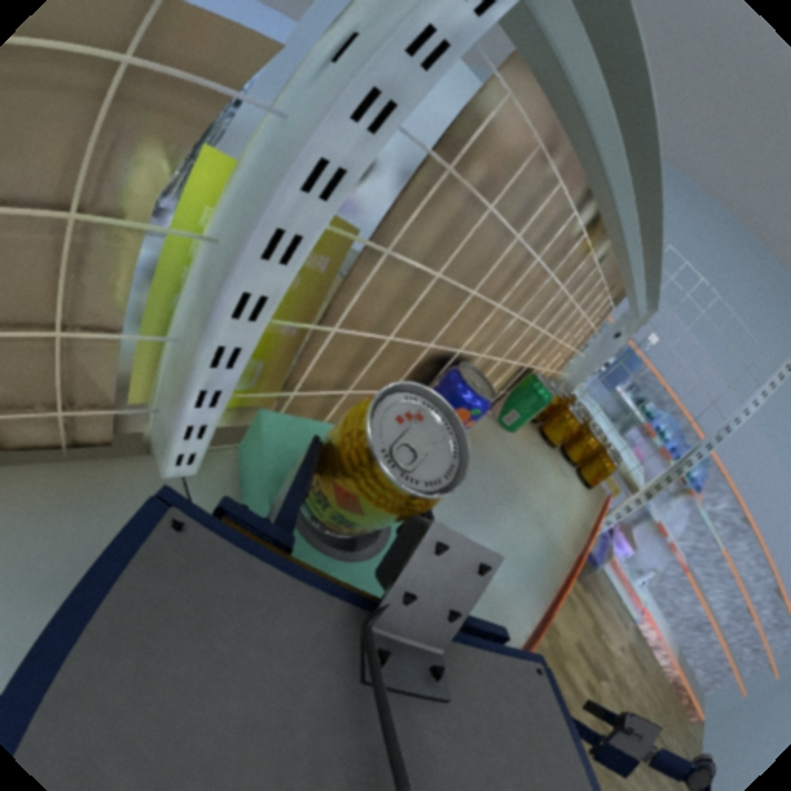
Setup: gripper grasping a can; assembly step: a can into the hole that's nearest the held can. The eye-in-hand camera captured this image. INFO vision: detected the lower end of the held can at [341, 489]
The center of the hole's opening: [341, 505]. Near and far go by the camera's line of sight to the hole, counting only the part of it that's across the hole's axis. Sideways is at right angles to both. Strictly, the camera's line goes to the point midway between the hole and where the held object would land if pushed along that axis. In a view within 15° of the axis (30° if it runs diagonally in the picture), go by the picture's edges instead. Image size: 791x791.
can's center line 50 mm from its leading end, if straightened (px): [385, 447]
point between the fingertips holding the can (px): [361, 489]
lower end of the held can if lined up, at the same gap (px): [353, 494]

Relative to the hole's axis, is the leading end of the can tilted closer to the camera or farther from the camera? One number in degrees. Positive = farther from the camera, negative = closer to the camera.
14

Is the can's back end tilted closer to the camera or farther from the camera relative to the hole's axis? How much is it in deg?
closer, 14°
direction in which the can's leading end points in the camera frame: [-0.53, 0.47, 0.70]

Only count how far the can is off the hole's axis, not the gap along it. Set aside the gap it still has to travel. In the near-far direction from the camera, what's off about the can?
It's too near the camera.

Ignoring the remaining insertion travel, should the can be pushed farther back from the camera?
Yes.
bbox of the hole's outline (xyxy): [295, 462, 383, 551]

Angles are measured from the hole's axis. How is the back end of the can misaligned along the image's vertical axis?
Tilted down

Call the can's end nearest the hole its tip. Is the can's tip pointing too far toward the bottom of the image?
No
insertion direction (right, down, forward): [-0.59, 0.64, 0.50]
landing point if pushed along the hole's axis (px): [329, 500]
